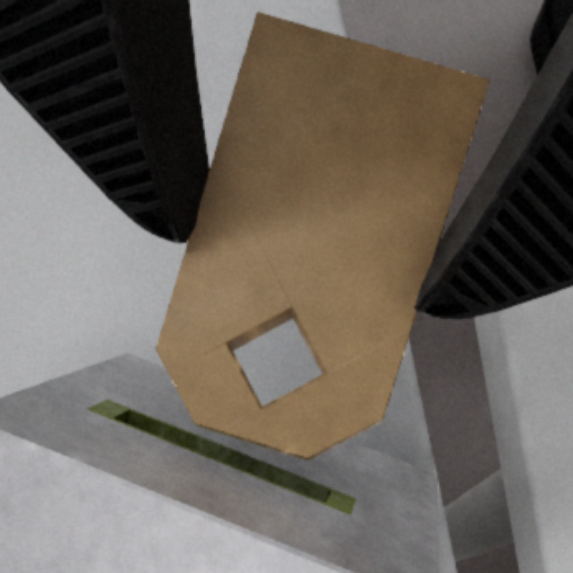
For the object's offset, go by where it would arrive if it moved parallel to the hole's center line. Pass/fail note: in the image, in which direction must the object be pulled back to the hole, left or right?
Left
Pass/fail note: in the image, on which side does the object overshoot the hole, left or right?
Right
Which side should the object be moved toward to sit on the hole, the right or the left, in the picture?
left
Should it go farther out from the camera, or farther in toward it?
Farther out from the camera, 5.1 mm.
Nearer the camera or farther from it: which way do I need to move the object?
Farther from it.
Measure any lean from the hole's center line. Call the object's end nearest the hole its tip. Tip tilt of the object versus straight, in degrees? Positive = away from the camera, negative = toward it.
-21°
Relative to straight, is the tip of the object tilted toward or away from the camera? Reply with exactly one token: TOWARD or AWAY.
TOWARD
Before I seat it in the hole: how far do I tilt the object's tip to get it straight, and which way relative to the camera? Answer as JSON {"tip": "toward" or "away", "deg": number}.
{"tip": "away", "deg": 21}
